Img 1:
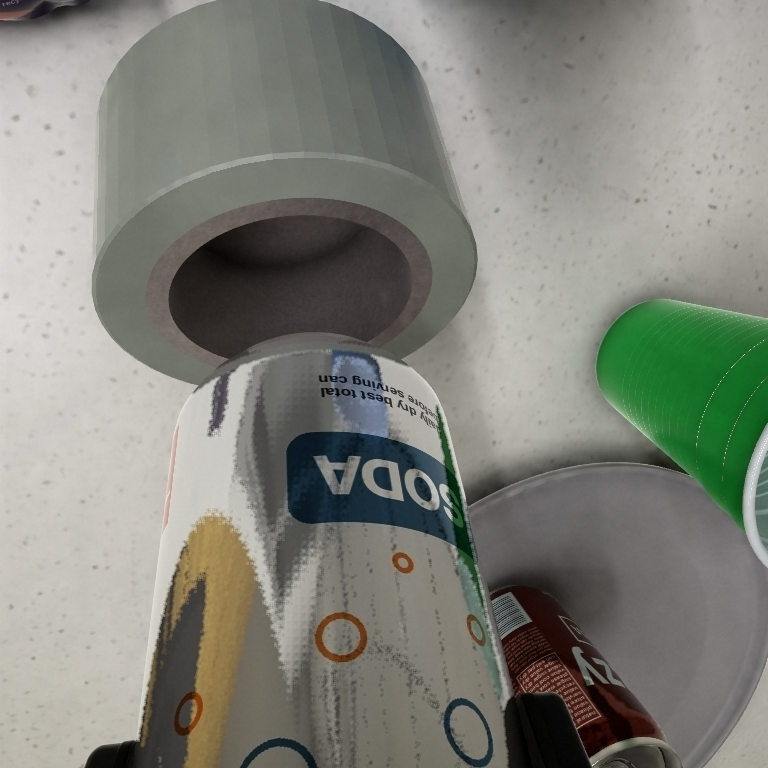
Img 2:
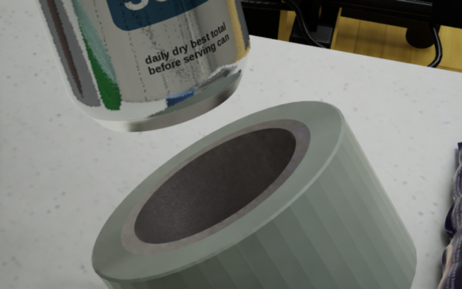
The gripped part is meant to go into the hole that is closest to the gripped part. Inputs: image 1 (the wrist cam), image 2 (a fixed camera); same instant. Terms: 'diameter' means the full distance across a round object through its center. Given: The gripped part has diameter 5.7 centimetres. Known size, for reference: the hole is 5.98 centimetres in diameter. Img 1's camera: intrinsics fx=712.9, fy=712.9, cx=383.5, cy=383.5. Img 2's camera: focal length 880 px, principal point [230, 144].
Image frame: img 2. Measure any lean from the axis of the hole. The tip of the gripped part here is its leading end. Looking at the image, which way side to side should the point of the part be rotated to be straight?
Right

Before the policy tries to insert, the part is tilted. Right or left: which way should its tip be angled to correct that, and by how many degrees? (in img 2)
Right, 14 degrees

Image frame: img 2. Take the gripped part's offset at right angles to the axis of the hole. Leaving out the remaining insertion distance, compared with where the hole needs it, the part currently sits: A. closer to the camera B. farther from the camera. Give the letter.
A

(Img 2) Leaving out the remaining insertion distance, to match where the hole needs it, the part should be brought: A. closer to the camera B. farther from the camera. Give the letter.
B

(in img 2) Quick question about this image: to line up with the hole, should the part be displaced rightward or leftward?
It should be displaced leftward.

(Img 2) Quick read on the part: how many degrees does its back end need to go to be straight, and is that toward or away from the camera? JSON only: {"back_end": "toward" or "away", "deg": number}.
{"back_end": "away", "deg": 9}

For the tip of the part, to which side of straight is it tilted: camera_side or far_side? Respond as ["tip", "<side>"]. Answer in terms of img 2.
["tip", "far_side"]
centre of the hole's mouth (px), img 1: [294, 300]
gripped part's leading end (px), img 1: [311, 409]
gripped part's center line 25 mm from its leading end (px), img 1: [316, 501]
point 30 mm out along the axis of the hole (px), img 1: [309, 406]
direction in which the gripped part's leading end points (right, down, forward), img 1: [-0.12, -0.69, 0.71]
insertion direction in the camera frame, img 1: [-0.18, -0.86, 0.48]
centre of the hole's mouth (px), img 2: [213, 182]
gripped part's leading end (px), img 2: [168, 96]
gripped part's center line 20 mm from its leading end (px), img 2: [150, 36]
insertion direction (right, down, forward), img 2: [0.50, 0.80, 0.33]
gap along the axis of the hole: 32.9 mm
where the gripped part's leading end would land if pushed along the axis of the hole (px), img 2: [221, 181]
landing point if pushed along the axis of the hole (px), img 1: [293, 291]
